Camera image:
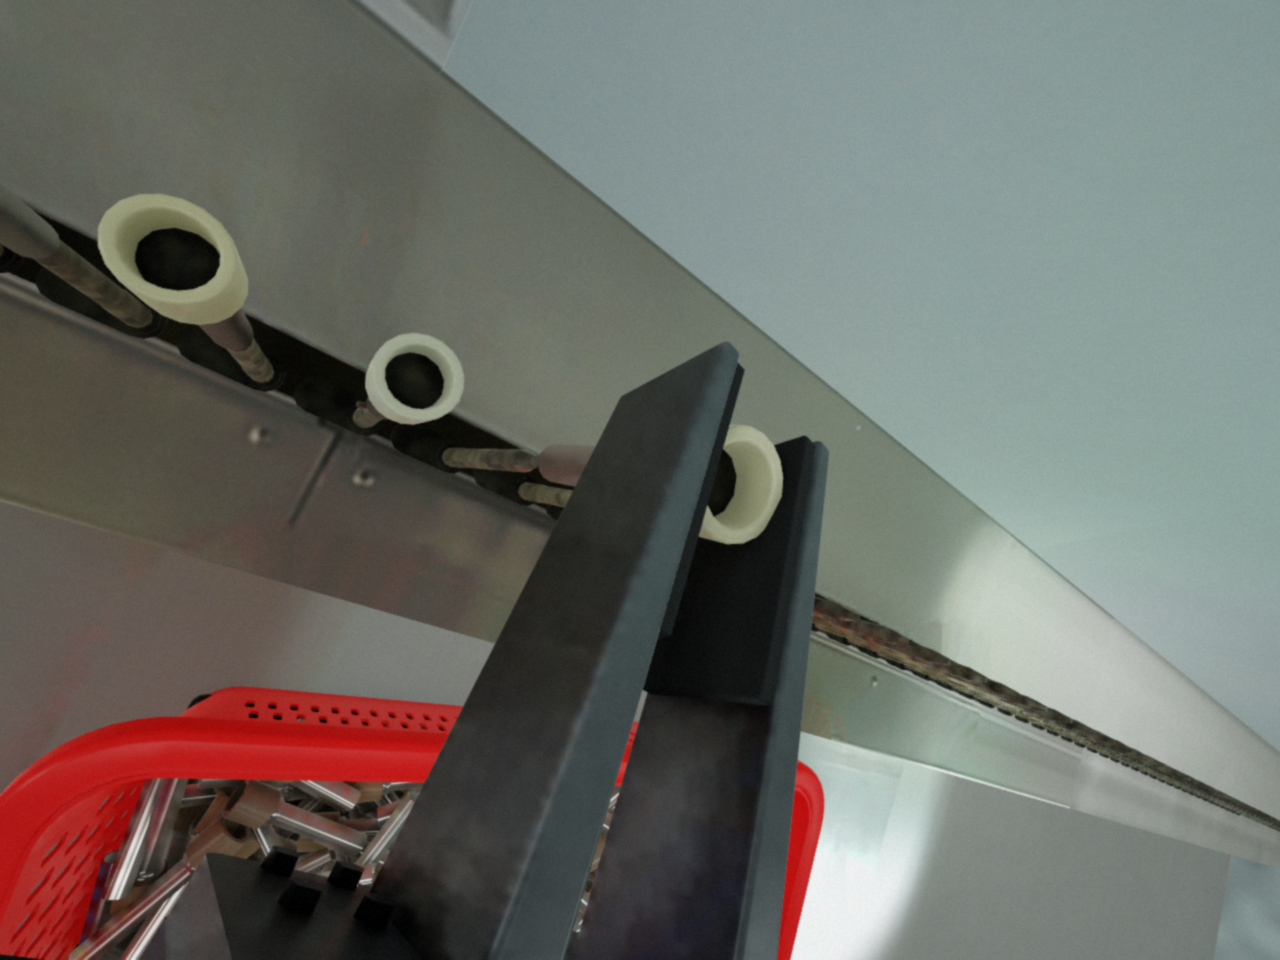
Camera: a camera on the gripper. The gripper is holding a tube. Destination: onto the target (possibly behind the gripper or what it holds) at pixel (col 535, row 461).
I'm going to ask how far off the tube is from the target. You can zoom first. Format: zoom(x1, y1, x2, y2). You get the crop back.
zoom(480, 430, 600, 550)
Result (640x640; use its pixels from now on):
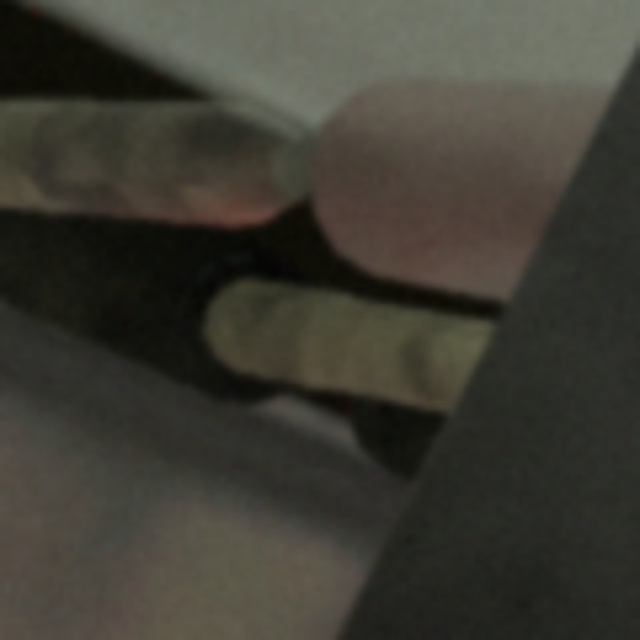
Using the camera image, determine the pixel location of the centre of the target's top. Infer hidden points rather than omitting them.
(298, 167)
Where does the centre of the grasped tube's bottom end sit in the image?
(406, 178)
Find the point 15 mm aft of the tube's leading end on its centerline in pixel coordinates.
(510, 190)
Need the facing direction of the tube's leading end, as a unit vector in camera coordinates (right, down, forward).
[-0.52, -0.07, 0.85]
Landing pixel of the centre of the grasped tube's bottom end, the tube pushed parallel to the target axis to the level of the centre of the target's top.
(244, 169)
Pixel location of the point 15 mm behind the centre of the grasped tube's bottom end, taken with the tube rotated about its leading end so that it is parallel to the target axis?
(510, 183)
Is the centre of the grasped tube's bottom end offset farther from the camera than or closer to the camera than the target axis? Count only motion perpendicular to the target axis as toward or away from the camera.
Closer
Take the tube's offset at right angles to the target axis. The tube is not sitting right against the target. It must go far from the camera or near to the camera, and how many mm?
Far from the camera, by 3.8 mm.
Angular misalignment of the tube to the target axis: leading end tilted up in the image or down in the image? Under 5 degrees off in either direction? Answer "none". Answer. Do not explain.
none
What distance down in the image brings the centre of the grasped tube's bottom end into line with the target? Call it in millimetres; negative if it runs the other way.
-0.3
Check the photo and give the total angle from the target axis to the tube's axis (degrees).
1.4 degrees
